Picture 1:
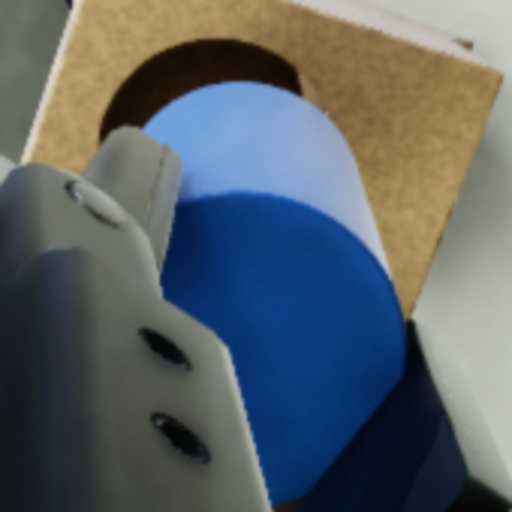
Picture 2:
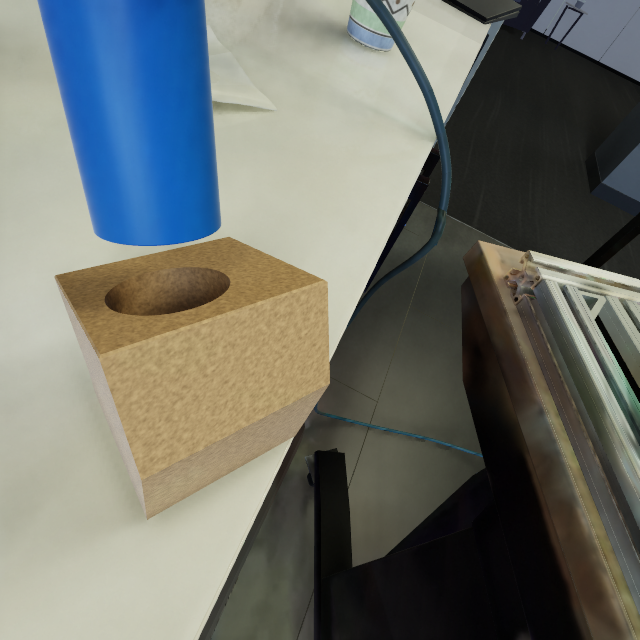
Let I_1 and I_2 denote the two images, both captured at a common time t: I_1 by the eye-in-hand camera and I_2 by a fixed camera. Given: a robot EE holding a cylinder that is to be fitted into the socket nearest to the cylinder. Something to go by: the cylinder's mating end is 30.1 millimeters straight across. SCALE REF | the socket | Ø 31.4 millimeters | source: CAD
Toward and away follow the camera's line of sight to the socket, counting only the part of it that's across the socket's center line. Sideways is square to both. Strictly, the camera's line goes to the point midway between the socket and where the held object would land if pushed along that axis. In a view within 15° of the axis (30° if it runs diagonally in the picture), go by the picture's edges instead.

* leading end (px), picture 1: [239, 198]
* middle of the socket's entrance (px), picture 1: [214, 152]
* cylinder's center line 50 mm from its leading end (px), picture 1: [241, 326]
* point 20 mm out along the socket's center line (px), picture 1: [226, 186]
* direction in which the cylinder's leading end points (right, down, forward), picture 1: [0.10, -0.19, 0.98]
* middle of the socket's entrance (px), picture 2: [169, 288]
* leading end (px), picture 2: [160, 226]
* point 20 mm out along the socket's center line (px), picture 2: [152, 211]
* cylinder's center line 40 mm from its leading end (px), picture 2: [129, 31]
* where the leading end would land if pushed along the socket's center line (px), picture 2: [173, 283]
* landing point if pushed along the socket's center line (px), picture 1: [228, 171]

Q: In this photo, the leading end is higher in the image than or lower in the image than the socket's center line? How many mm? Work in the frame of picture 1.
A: lower, 3 mm

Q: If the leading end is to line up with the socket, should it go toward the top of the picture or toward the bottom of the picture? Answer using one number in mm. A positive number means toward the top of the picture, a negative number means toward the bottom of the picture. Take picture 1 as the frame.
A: +3

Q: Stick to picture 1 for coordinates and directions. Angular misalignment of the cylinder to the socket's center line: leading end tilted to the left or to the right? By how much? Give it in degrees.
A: right, 5 deg

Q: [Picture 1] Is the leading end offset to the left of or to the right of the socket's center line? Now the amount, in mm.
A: right, 2 mm

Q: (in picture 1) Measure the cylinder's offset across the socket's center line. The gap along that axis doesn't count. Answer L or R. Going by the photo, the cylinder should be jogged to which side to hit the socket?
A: L

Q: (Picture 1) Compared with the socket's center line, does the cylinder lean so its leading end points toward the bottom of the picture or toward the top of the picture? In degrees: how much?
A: up, 1 deg

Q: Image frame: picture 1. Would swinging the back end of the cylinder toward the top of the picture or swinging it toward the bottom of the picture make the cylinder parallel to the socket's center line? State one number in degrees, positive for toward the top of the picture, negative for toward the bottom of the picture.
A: +1

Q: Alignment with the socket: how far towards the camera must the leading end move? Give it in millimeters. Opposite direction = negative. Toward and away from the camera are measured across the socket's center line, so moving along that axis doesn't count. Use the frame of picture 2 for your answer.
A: +3

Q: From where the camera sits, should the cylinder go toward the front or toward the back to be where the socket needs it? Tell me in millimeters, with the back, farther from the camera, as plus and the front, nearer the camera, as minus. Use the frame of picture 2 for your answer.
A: -3 mm
